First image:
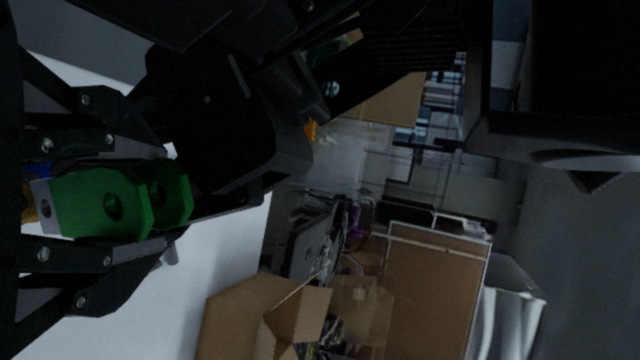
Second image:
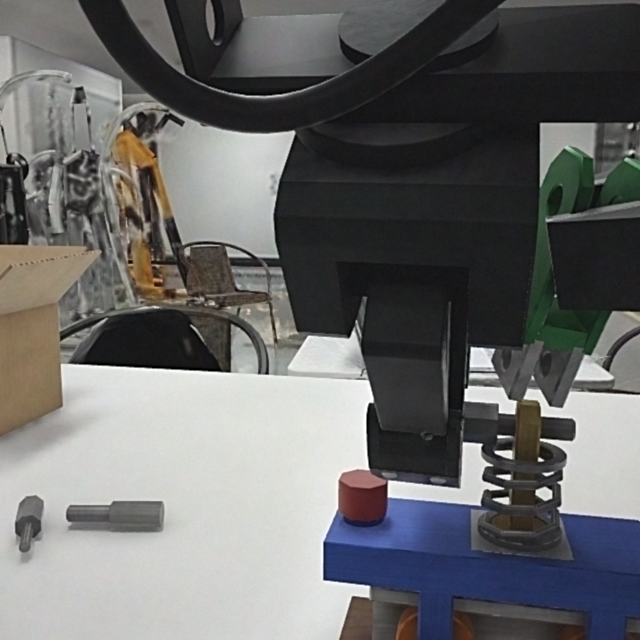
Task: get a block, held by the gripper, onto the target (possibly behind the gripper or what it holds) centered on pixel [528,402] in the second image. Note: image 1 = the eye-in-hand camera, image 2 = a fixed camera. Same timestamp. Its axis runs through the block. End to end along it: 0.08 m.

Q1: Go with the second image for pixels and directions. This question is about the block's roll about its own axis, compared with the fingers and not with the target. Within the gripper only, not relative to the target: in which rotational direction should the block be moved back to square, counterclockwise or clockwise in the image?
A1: Clockwise
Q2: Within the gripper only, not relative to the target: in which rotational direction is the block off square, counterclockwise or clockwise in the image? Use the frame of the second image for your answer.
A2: Counterclockwise
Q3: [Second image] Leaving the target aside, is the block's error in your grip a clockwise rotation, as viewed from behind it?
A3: No
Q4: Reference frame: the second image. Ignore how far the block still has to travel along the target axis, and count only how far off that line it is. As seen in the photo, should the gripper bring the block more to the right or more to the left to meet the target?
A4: It should bring it more to the right.
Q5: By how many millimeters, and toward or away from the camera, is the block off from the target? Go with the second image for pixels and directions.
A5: 3.5 mm toward the camera.
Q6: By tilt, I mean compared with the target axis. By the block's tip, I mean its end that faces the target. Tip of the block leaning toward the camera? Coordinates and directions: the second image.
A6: No
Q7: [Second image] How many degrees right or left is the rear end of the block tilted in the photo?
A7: 15° right.
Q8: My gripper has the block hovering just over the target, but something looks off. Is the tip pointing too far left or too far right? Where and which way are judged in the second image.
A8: Too far left.
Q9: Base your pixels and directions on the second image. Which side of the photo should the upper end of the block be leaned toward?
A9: The left.
